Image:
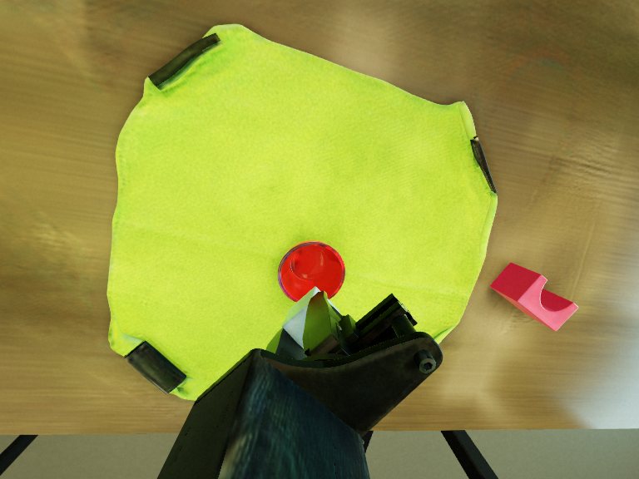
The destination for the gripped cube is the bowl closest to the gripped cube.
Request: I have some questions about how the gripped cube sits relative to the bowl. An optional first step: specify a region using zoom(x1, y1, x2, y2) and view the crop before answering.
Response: zoom(230, 220, 390, 380)
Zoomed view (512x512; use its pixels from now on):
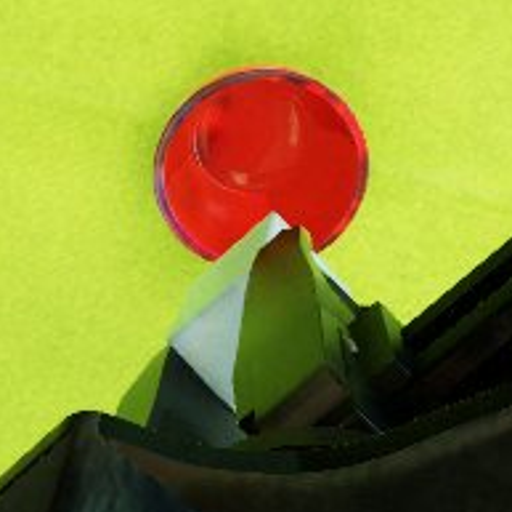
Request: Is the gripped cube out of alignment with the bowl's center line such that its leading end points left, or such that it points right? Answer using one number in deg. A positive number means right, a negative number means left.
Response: 10
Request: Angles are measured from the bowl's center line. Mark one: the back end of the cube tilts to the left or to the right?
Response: left
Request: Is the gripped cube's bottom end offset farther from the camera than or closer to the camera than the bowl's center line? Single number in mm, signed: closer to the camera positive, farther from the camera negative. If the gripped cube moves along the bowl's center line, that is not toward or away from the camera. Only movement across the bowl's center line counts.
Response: -17.2
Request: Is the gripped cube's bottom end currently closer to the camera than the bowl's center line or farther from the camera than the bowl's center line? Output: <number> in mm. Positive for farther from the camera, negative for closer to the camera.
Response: 17.2
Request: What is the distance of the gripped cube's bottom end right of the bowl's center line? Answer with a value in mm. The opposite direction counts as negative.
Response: -4.0
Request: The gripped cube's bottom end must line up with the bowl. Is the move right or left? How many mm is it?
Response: 4.0 mm right
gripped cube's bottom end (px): [269, 287]
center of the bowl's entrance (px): [263, 174]
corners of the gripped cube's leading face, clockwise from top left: [187, 284], [274, 208], [352, 291], [265, 364]
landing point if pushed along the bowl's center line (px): [261, 248]
